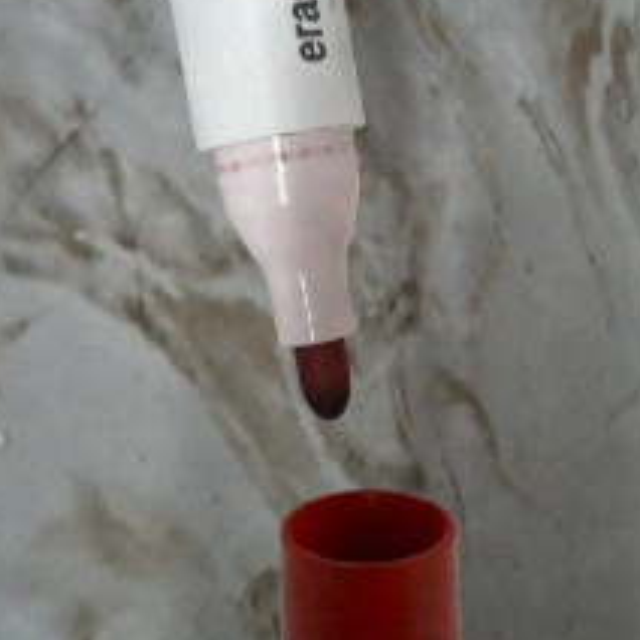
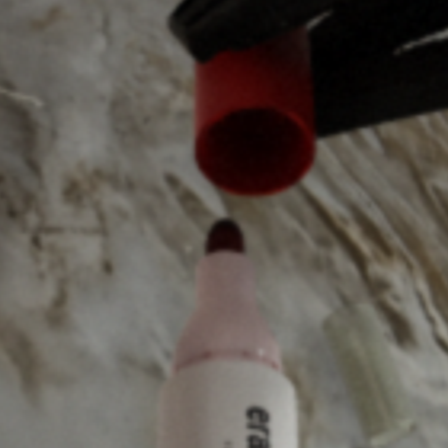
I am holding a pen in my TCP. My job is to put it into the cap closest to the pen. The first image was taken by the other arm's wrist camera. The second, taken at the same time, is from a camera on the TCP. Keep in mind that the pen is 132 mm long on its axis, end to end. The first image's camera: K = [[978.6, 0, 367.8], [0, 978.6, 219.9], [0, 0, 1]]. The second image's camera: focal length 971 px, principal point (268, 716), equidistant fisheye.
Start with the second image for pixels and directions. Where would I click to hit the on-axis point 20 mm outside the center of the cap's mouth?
(259, 248)
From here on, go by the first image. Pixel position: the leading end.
(332, 420)
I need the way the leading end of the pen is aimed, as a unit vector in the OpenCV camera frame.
[0.17, 0.98, 0.05]
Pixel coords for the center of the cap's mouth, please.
(367, 524)
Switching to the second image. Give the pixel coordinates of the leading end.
(225, 220)
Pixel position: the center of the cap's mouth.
(255, 151)
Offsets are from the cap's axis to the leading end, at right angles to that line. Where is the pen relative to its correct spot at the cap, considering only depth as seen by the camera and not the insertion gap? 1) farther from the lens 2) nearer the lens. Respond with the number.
1
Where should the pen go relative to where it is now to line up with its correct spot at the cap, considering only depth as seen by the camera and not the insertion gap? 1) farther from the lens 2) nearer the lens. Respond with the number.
2
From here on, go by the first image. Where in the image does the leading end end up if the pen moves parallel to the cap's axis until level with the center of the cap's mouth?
(333, 495)
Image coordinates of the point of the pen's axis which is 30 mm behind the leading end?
(276, 101)
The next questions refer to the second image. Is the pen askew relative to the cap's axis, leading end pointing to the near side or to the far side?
Near side
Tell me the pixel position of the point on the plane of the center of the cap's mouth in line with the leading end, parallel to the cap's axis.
(224, 187)
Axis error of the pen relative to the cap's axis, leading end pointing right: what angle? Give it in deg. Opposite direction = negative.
0
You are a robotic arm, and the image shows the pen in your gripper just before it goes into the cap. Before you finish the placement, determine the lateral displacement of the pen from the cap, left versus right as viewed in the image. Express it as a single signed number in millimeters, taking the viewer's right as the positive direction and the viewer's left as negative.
-4.0 mm
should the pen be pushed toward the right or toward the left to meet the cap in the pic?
toward the right
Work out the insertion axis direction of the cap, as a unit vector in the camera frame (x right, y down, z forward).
[-0.03, -0.93, 0.37]
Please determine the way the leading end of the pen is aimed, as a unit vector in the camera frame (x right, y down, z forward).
[-0.03, -0.98, 0.20]
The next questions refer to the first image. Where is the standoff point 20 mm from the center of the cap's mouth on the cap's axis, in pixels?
(364, 302)
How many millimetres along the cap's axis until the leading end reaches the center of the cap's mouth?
7.4 mm
